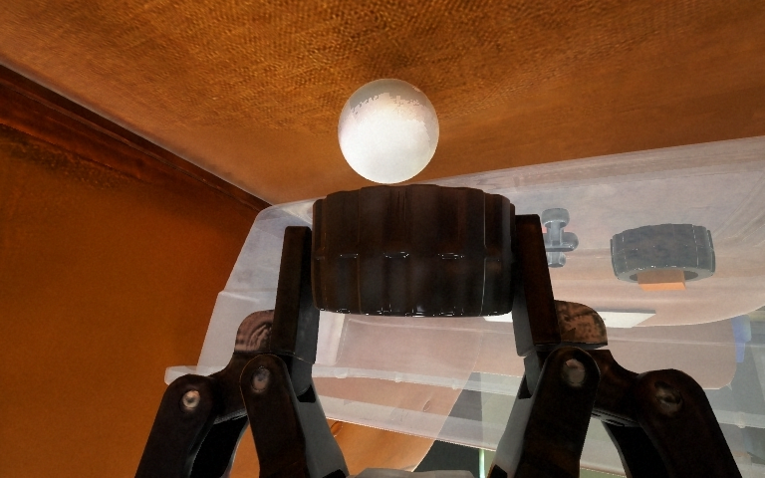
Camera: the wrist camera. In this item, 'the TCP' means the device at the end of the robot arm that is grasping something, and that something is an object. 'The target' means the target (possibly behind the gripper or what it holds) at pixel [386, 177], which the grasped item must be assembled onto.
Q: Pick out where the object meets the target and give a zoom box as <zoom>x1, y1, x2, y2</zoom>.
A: <zoom>280, 70, 570, 360</zoom>
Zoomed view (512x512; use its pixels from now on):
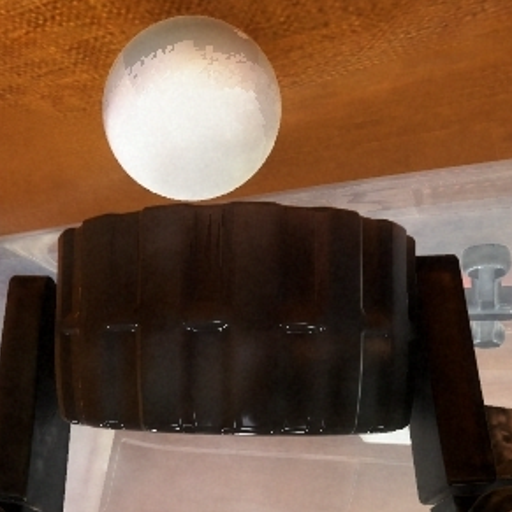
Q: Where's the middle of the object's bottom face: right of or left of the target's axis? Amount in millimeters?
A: right, 8.6 mm
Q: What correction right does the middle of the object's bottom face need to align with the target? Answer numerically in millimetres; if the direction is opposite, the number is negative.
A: -8.6
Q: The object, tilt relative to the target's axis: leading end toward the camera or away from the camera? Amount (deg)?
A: toward, 10°
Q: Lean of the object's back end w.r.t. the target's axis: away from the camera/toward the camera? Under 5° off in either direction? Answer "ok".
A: away
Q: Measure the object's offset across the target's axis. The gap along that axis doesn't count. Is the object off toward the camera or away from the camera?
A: toward the camera
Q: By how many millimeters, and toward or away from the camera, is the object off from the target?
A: 9.1 mm toward the camera.
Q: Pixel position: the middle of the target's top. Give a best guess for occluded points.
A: (188, 189)
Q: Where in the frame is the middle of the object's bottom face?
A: (232, 244)
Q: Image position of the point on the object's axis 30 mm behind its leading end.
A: (231, 415)
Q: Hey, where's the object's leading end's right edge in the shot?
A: (407, 246)
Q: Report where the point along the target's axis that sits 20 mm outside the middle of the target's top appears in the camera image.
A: (184, 284)
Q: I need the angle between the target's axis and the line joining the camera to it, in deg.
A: 63°
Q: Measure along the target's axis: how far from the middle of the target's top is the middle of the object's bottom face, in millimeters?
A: 15.3 mm
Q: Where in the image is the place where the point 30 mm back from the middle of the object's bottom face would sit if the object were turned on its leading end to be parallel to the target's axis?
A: (230, 413)
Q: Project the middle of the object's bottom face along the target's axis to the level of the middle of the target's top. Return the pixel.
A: (234, 168)
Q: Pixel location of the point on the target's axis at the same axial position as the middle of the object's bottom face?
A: (185, 261)
